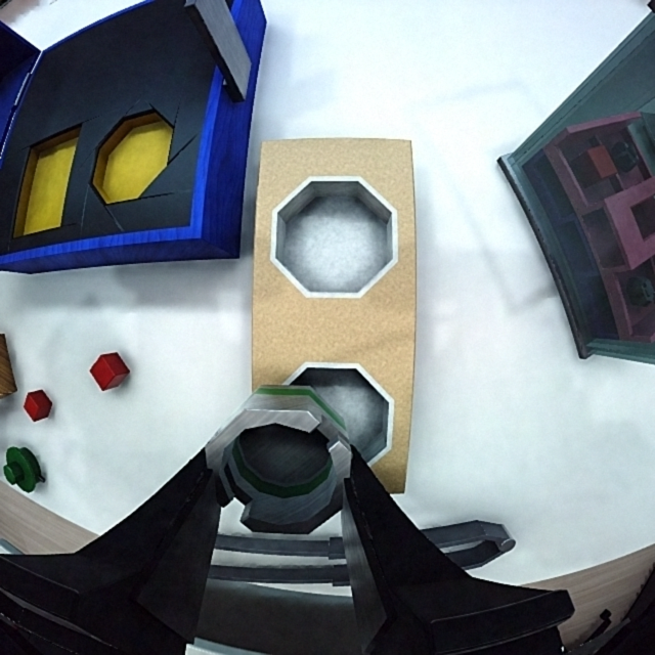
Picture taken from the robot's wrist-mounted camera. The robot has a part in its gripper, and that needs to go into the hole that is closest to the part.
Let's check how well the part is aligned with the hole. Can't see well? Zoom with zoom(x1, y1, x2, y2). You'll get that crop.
zoom(130, 230, 450, 550)
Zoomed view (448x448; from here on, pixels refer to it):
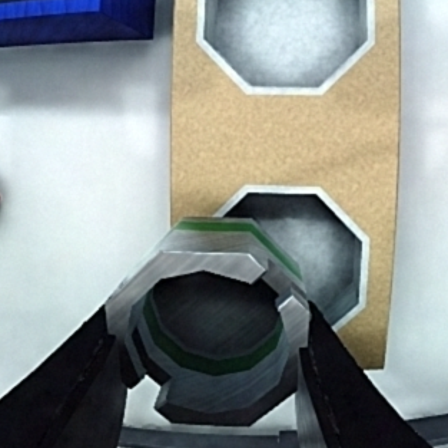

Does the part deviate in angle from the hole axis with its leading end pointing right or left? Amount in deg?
Left, 5°

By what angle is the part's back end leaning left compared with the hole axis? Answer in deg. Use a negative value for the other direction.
-5

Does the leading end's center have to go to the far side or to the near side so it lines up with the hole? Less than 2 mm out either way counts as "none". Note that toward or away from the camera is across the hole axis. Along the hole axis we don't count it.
Near side

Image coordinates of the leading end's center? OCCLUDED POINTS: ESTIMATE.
(218, 293)

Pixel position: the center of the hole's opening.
(280, 272)

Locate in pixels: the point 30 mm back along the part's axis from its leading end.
(205, 348)

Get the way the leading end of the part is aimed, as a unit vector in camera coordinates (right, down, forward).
[-0.03, -0.05, 1.00]

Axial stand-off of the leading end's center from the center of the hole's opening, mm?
7 mm

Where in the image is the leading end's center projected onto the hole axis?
(279, 280)

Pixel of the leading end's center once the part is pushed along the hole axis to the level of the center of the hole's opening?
(223, 284)
